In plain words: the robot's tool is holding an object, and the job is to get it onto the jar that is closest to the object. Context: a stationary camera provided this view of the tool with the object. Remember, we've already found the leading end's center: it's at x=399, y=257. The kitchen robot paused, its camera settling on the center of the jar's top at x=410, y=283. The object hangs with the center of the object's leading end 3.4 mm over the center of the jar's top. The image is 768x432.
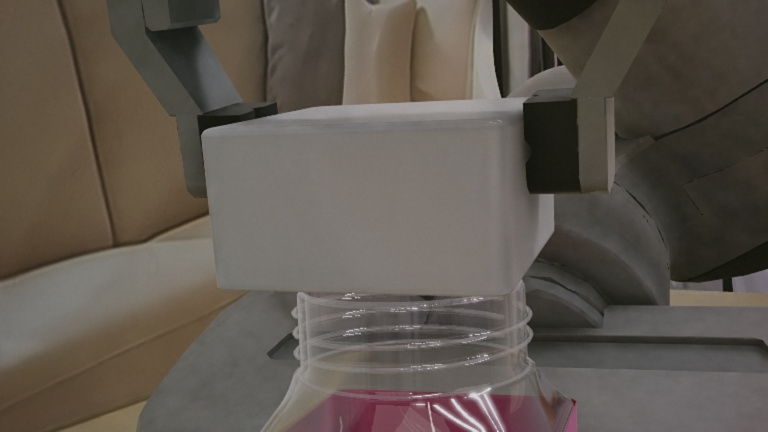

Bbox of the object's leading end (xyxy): [212, 229, 556, 297]
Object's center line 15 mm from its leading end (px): x=395, y=184
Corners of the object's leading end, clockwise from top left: x=212, y=290, x=323, y=229, x=556, y=230, x=510, y=297
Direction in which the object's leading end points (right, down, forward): [0.06, 0.98, 0.18]
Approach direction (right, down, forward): [0.05, 1.00, 0.08]
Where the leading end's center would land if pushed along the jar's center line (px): x=400, y=274
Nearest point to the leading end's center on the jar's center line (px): x=409, y=265
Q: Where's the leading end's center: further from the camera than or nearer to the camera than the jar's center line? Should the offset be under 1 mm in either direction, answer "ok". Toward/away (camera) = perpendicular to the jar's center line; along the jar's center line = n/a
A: Further
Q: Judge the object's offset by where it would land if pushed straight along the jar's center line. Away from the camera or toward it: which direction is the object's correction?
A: Toward the camera.
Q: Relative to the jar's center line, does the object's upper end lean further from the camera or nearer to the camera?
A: Nearer
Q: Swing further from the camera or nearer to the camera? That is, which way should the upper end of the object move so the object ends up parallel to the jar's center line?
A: Further
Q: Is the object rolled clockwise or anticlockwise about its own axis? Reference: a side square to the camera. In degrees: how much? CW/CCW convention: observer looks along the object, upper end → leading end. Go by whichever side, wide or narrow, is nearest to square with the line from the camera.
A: 17.9° clockwise
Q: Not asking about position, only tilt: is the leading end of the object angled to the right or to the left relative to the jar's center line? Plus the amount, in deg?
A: 0.8° right
